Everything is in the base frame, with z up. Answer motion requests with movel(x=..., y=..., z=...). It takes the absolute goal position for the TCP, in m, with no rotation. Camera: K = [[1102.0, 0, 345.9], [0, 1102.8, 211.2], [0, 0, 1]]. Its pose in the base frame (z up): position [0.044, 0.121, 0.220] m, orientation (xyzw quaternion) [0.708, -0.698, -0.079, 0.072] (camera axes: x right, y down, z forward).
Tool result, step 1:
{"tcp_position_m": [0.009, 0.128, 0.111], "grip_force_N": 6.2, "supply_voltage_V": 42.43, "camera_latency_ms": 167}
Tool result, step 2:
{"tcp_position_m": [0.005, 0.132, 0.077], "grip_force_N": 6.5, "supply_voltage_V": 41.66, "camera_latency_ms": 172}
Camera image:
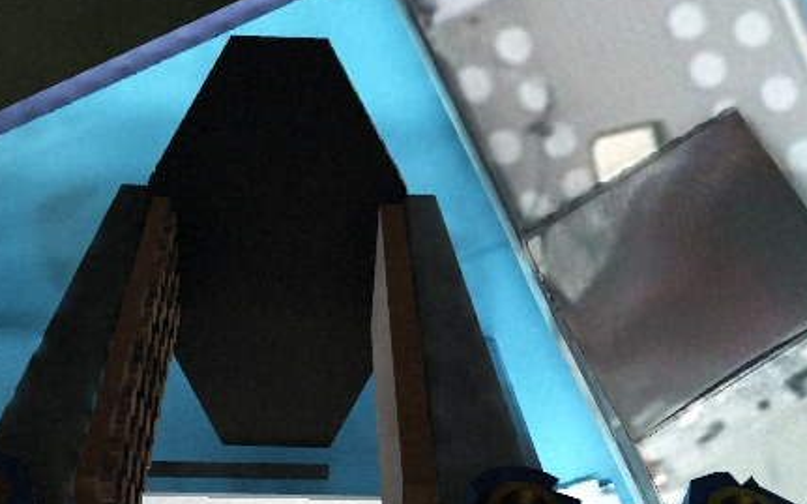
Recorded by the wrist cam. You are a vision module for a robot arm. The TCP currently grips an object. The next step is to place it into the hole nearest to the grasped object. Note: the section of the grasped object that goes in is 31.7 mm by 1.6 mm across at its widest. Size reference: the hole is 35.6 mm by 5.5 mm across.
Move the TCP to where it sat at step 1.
movel(x=0.009, y=0.128, z=0.111)
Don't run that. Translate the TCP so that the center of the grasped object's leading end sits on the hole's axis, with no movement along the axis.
movel(x=0.005, y=0.142, z=0.078)
